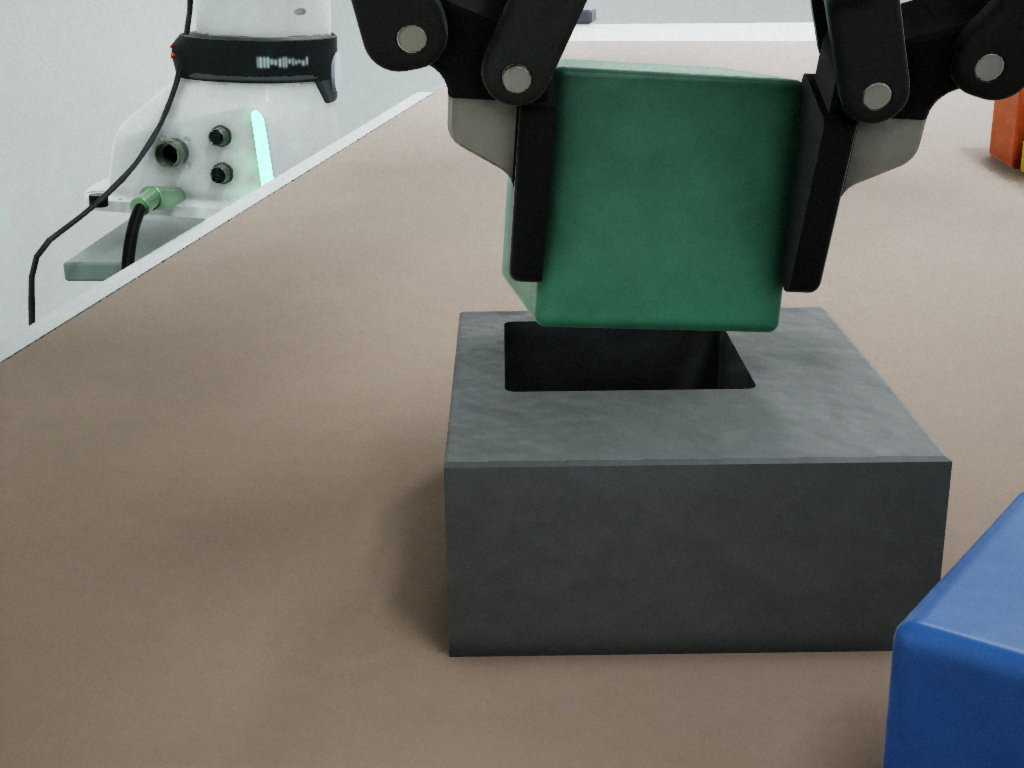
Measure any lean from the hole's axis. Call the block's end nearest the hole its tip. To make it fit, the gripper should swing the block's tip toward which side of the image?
Right
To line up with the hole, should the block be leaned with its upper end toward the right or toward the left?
Its upper end should be leaned toward the left.
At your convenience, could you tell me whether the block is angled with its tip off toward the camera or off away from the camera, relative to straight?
Toward
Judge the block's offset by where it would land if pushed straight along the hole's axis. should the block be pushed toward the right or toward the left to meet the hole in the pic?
toward the left
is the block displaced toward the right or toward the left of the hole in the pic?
toward the right
